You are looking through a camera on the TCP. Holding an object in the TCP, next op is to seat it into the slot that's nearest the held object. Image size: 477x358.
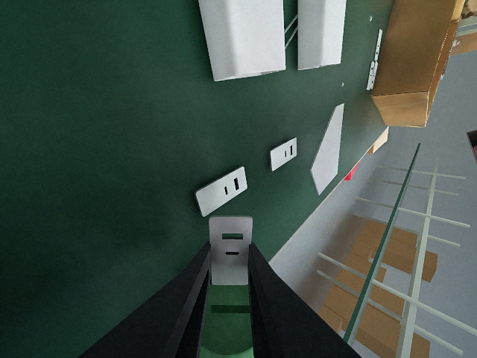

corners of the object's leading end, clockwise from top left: [212, 281], [247, 281], [248, 285], [212, 285]
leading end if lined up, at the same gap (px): [229, 287]
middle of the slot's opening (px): [230, 309]
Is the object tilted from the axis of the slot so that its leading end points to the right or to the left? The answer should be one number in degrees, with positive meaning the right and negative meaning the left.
-0.8
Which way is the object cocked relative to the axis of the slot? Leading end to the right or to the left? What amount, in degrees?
0.8° left
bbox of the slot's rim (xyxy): [209, 304, 250, 313]
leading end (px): [230, 283]
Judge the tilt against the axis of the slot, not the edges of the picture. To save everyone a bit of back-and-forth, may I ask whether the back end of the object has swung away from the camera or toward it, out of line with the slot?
Toward
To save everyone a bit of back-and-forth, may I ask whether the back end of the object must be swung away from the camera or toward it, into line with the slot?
Away
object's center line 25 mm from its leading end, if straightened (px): [229, 250]
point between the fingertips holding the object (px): [230, 249]
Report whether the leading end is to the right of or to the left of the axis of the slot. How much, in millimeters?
0 mm
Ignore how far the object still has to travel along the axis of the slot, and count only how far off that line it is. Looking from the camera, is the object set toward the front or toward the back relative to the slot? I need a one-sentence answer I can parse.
It is set toward the back.
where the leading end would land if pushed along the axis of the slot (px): [230, 305]
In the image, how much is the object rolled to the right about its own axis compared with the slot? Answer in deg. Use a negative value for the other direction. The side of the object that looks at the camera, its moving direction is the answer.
1.7
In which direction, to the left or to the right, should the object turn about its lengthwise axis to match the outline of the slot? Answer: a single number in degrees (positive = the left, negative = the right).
1.7
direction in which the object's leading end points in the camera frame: [-0.03, 0.92, 0.40]
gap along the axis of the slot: 18 mm
